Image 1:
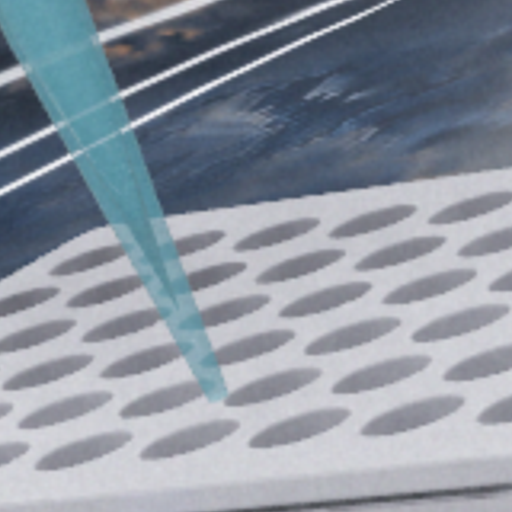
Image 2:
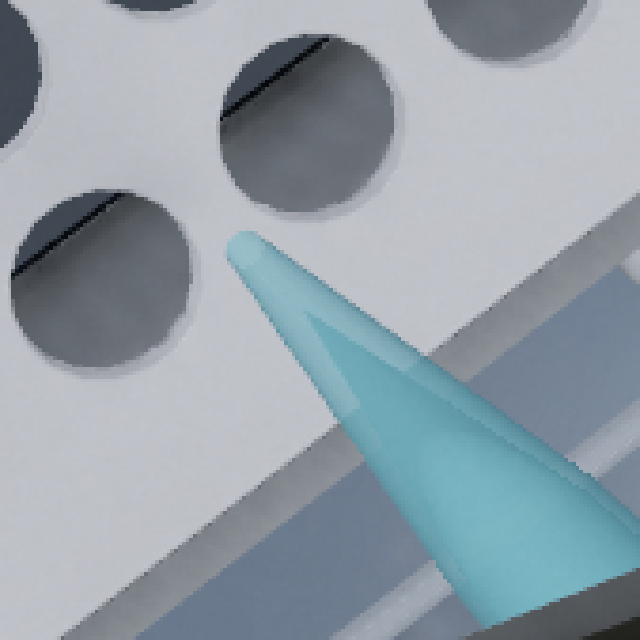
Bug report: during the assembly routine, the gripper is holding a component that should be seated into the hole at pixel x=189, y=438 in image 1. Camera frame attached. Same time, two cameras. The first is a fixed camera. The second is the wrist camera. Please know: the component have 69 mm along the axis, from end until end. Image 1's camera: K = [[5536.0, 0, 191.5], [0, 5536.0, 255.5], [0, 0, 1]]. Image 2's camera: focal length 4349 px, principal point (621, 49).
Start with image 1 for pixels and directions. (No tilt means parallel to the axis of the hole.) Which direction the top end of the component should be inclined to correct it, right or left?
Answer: It should be inclined to the right.
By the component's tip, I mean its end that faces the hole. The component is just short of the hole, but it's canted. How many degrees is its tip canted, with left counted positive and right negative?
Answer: -6.1°
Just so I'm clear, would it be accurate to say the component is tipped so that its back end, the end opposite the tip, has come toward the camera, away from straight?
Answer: Yes
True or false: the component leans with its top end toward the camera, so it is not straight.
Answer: True
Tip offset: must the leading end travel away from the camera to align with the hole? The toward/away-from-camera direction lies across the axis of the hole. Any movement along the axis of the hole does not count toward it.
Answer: Yes
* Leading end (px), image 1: (218, 396)
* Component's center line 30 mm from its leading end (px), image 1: (55, 38)
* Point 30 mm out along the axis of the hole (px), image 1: (64, 54)
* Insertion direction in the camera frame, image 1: [0.30, 0.93, 0.20]
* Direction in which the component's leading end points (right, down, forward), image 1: [0.39, 0.85, 0.35]
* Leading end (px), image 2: (244, 249)
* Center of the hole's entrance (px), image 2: (106, 285)
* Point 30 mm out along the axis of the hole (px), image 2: (254, 469)
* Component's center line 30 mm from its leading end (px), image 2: (526, 534)
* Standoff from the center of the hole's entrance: 3.4 mm
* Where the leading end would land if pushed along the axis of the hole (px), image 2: (228, 232)
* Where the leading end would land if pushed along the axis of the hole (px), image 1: (232, 439)
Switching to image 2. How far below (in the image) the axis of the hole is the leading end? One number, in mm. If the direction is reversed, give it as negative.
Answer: -1.9
